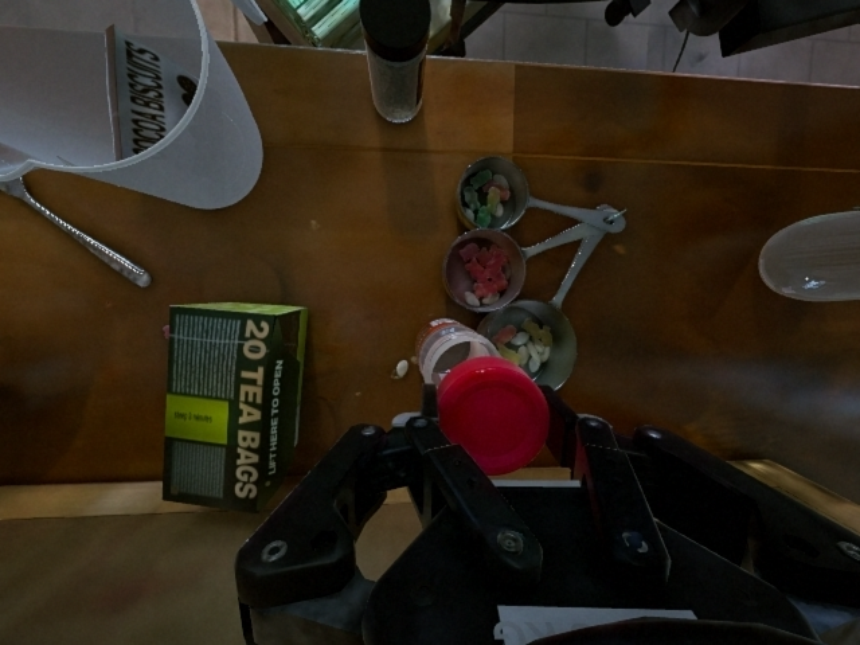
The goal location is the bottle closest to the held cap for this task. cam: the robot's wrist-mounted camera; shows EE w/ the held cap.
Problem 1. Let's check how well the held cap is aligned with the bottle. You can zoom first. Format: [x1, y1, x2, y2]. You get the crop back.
[370, 290, 590, 510]
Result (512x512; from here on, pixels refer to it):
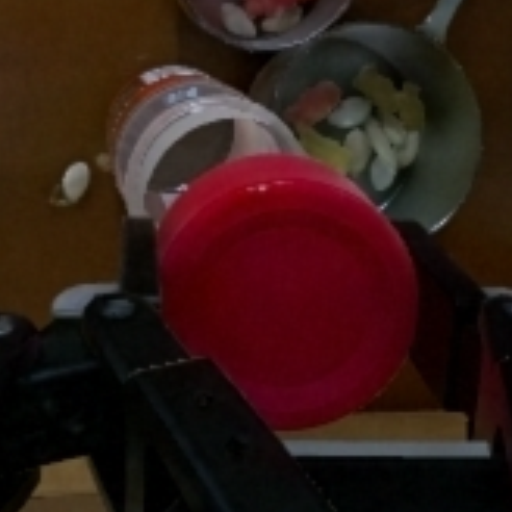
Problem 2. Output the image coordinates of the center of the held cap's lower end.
(269, 270)
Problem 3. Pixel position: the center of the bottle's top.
(219, 190)
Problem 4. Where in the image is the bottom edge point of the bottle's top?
(219, 278)
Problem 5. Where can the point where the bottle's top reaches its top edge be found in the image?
(220, 101)
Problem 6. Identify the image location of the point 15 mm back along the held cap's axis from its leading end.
(282, 300)
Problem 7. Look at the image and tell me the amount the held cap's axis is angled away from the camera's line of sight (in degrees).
25
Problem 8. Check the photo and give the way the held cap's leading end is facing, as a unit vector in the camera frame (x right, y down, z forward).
[0.00, -0.14, 0.99]
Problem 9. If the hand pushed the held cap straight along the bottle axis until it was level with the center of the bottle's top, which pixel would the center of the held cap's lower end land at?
(231, 218)
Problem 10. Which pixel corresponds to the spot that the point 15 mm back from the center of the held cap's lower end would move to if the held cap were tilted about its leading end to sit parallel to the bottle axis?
(289, 296)
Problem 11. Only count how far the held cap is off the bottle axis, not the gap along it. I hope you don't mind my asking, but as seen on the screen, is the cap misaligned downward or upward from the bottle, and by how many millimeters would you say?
Downward, 7.8 mm
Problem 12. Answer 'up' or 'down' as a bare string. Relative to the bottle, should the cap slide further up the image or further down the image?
up
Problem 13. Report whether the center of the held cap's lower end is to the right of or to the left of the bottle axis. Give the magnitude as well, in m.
0.0031 m right
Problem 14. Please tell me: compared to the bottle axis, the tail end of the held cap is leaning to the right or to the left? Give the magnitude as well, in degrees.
5° left
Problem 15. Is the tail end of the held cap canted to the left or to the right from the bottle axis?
Left
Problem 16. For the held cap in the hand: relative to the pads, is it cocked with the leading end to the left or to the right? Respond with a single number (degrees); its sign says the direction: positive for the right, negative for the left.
0
